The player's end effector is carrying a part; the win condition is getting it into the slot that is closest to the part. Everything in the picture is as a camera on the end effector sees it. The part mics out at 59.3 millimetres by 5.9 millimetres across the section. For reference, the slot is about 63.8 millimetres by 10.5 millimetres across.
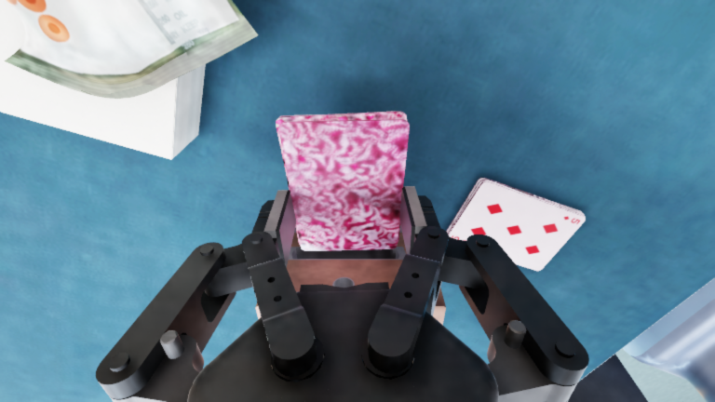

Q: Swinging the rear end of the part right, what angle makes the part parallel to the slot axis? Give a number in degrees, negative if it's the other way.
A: +1.2
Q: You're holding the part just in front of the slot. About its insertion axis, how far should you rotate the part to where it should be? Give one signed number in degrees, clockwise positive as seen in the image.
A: +1.6°
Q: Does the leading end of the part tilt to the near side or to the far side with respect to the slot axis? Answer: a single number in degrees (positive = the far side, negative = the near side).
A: +11.0
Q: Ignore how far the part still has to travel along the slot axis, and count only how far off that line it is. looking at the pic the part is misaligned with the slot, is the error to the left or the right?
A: to the right
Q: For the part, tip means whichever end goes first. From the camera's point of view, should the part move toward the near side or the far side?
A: Toward the near side.
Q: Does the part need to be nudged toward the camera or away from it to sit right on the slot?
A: Toward it
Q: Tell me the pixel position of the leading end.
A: (349, 246)
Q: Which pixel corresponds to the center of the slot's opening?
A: (345, 253)
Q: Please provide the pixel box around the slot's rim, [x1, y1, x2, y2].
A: [292, 247, 399, 259]
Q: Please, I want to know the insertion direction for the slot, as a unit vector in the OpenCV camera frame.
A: [0.01, 0.85, 0.53]
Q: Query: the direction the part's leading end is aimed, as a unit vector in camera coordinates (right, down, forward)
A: [0.02, 0.73, 0.68]
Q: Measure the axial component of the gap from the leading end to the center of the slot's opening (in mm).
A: 1.9
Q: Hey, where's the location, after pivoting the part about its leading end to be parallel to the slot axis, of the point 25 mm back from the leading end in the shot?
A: (348, 212)
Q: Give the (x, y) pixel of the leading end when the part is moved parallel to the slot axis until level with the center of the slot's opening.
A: (349, 249)
